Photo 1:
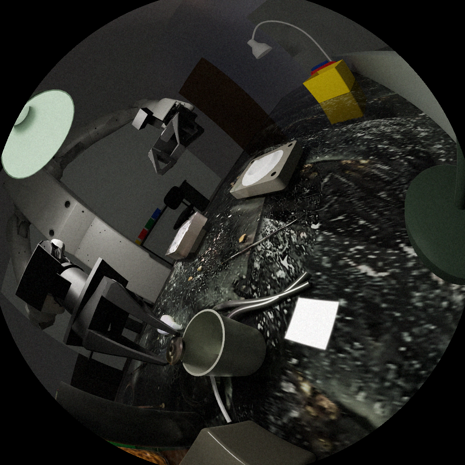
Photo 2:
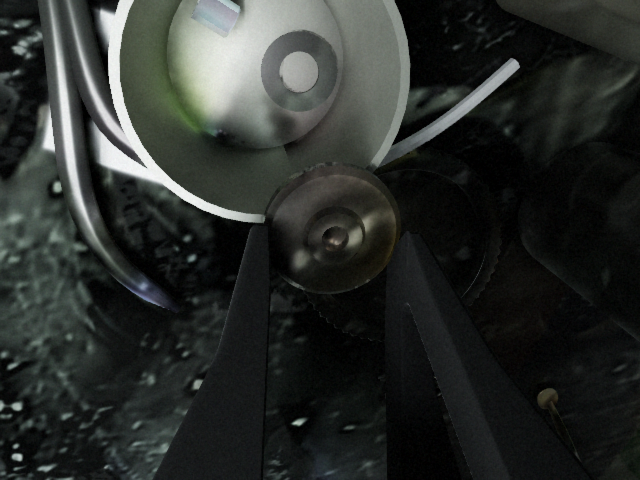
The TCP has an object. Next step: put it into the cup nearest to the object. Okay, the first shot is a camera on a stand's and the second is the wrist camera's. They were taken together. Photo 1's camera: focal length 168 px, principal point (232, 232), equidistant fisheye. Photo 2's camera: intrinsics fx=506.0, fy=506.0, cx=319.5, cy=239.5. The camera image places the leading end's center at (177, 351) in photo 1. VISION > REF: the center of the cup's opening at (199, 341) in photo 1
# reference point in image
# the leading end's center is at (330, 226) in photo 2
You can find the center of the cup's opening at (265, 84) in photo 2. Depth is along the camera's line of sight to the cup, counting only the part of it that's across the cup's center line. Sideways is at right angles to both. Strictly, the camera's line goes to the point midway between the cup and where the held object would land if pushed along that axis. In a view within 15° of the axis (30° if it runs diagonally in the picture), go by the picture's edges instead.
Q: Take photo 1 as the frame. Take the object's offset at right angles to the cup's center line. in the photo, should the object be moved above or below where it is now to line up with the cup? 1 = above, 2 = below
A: 1
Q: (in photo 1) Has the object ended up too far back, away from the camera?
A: Yes
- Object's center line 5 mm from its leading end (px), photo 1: (173, 349)
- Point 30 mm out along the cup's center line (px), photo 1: (166, 331)
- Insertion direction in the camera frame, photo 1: [0.70, 0.56, 0.45]
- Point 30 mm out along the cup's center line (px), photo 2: (275, 109)
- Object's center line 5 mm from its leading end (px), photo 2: (333, 235)
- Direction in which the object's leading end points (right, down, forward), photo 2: [-0.14, -0.41, 0.90]
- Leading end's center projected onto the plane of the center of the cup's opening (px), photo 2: (329, 225)
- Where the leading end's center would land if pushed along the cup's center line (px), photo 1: (178, 351)
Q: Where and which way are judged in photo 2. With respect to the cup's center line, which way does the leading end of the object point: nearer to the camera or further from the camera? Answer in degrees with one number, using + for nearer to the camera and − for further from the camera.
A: 0.8
